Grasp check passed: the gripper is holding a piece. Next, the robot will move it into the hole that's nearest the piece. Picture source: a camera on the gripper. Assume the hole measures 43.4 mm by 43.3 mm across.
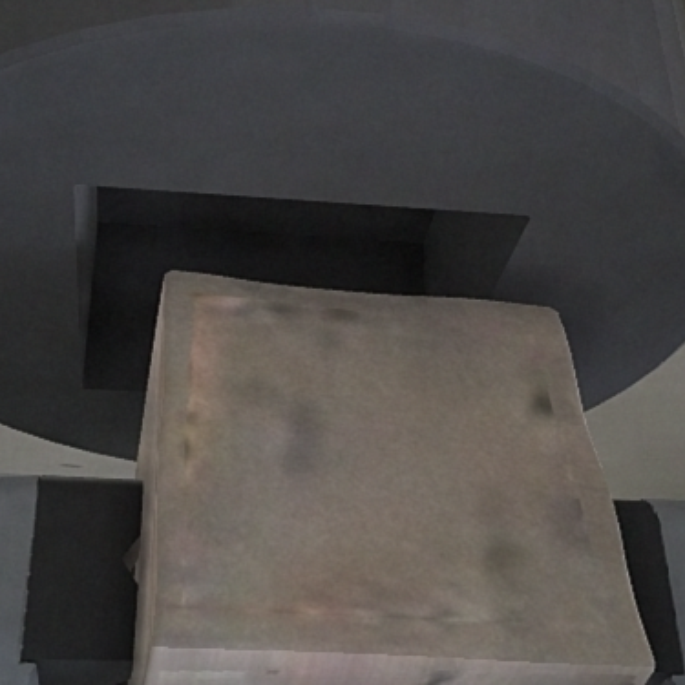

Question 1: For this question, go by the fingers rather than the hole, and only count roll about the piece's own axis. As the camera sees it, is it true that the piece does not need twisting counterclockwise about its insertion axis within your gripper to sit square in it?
No
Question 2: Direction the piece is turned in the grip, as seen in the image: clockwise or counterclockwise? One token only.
clockwise
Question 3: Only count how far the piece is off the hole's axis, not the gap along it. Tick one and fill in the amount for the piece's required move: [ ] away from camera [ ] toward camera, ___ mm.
Toward camera, 7 mm
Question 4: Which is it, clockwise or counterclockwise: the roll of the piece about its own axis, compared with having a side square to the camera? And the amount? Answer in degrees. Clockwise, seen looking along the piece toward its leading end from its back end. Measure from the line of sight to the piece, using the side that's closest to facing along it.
14.1° clockwise
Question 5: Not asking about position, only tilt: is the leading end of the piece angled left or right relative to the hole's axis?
left
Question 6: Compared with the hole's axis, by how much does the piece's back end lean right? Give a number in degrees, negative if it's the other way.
2.7
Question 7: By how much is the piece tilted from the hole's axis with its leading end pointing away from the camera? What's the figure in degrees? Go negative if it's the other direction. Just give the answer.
14.9
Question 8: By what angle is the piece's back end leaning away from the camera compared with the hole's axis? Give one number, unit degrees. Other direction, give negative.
-14.9
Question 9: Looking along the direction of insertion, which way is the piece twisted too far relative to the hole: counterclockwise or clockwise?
clockwise
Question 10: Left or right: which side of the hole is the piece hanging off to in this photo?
right
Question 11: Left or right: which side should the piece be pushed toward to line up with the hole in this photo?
left
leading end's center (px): [329, 414]
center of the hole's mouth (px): [281, 312]
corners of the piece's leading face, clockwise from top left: [164, 266], [559, 302], [458, 530], [129, 510]
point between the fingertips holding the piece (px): [341, 495]
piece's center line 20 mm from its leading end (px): [342, 574]
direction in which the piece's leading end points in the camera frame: [-0.06, -0.68, 0.73]
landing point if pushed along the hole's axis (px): [327, 340]
